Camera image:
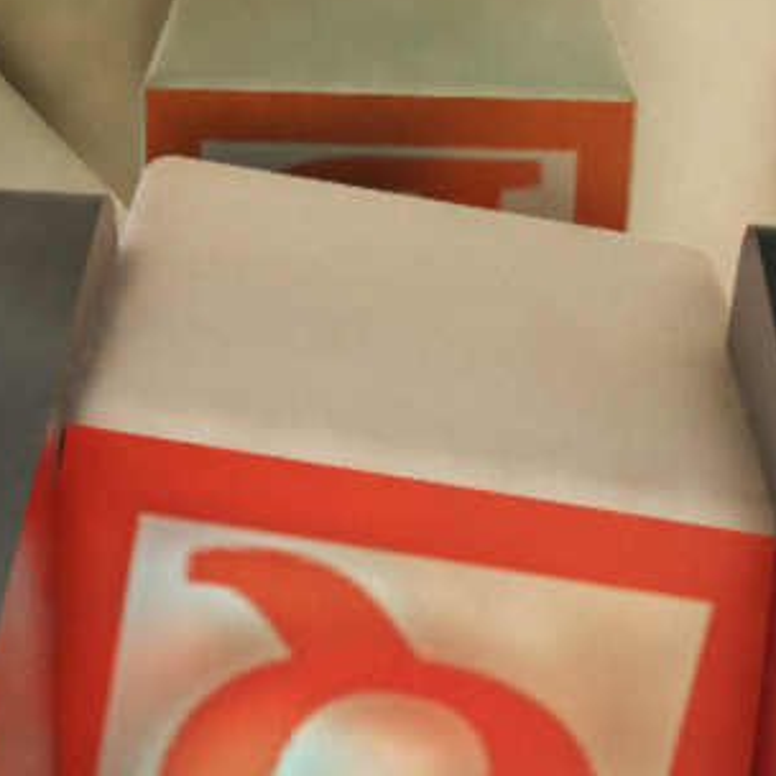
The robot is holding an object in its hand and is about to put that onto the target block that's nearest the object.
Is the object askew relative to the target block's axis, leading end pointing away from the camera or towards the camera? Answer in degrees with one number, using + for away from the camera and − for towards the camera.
0
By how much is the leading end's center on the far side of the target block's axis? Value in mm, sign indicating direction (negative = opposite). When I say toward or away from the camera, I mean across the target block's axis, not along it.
0.3
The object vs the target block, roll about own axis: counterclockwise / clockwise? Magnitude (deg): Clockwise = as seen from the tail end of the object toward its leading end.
Clockwise, 9°
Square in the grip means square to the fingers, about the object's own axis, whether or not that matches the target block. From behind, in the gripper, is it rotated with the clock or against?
with
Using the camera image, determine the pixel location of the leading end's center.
[383, 452]
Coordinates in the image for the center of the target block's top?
[384, 318]
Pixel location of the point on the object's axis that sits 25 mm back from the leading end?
[378, 736]
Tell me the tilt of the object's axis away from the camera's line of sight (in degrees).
28°
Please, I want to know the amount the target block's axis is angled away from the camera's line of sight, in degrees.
25°
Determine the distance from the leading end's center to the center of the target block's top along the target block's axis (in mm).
16.4 mm
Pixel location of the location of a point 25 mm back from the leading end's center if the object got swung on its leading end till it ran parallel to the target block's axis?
[379, 738]
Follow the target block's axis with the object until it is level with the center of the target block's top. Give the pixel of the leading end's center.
[385, 323]
